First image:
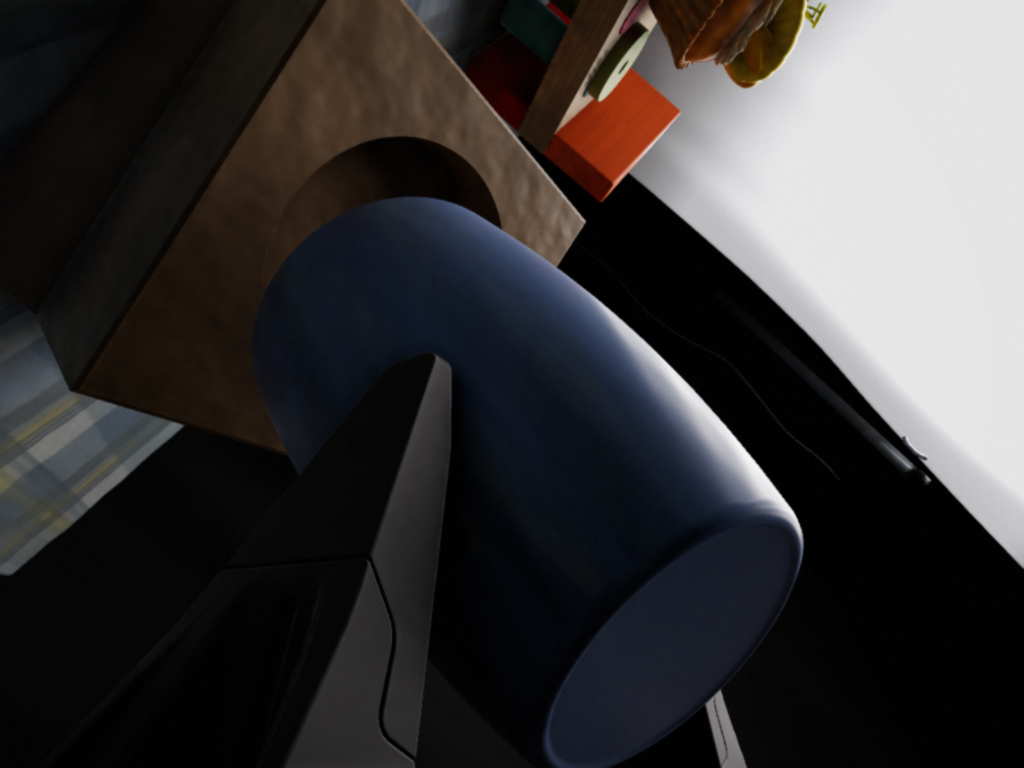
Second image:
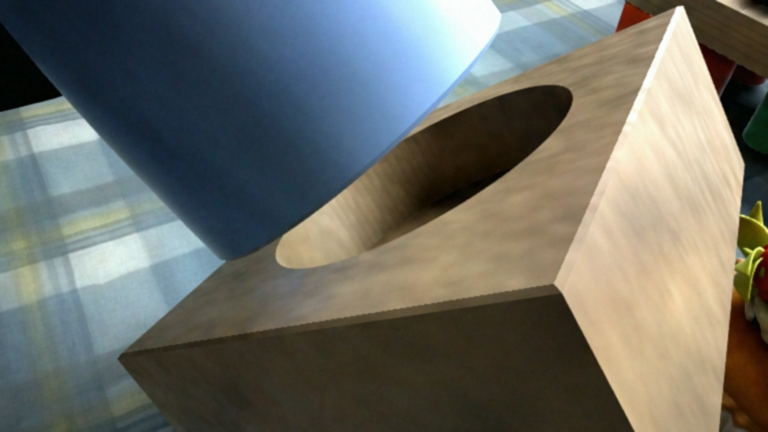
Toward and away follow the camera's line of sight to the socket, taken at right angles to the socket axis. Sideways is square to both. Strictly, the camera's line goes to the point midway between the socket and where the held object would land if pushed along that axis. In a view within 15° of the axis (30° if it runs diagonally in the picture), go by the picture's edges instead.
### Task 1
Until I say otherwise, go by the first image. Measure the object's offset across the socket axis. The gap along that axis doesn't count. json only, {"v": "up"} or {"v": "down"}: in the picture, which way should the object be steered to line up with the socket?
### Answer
{"v": "up"}
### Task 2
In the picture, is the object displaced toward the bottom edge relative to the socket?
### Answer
Yes
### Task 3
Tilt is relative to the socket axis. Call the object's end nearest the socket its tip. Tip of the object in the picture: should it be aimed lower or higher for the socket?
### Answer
lower
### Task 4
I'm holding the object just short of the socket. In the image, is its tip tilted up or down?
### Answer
Up
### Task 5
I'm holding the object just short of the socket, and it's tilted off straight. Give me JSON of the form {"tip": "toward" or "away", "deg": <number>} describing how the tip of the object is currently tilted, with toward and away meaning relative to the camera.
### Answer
{"tip": "away", "deg": 7.7}
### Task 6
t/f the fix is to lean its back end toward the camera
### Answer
false
